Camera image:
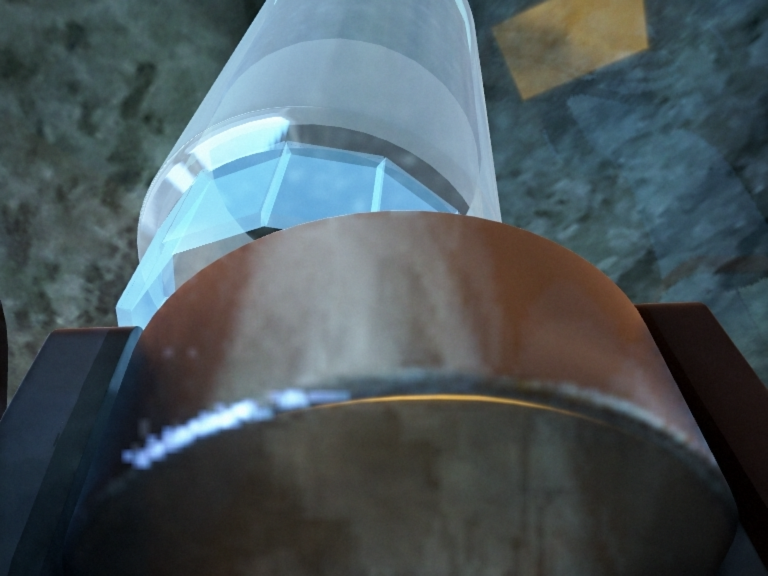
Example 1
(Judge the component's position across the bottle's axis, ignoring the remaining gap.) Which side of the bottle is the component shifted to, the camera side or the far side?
The camera side, 5 mm.
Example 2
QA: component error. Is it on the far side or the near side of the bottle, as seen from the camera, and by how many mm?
Near side, 5 mm
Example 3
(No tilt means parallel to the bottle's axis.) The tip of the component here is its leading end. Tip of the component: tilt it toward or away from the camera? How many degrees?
Toward, 2°
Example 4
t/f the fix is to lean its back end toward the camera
false
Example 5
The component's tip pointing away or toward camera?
away
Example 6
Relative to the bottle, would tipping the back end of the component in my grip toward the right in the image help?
No
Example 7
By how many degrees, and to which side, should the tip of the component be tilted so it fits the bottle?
5° to the right
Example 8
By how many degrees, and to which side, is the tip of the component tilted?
5° to the left
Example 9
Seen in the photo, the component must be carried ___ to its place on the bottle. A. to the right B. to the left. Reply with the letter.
B
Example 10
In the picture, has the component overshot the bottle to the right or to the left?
It has overshot to the right.
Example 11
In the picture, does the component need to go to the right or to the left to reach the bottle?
It needs to go to the left.
